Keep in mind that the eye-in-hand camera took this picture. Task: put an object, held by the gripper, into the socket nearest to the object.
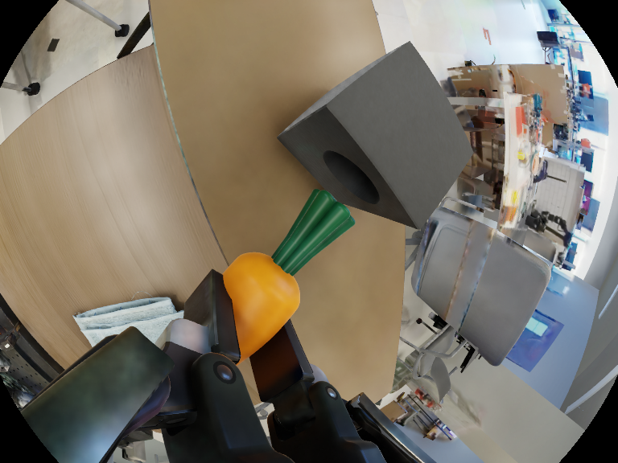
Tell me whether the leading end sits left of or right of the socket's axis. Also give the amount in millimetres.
3 mm right
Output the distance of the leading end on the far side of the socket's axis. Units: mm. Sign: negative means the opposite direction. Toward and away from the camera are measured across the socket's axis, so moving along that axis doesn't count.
-4
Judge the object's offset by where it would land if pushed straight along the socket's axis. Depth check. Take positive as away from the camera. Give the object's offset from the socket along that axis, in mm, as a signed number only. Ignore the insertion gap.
-4
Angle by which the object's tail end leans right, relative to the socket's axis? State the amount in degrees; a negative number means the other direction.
2
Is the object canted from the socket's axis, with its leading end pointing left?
Yes
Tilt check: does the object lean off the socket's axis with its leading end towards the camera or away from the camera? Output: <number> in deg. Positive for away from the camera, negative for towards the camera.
0
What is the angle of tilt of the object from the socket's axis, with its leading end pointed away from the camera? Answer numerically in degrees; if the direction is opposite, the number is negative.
0
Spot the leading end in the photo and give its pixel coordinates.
(337, 203)
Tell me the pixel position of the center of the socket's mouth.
(350, 178)
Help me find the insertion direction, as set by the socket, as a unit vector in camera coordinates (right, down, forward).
[0.68, -0.73, 0.04]
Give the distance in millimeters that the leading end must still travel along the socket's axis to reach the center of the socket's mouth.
12 mm
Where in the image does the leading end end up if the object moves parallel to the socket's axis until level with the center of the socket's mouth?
(357, 181)
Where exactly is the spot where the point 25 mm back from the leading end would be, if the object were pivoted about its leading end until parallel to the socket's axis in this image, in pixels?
(291, 252)
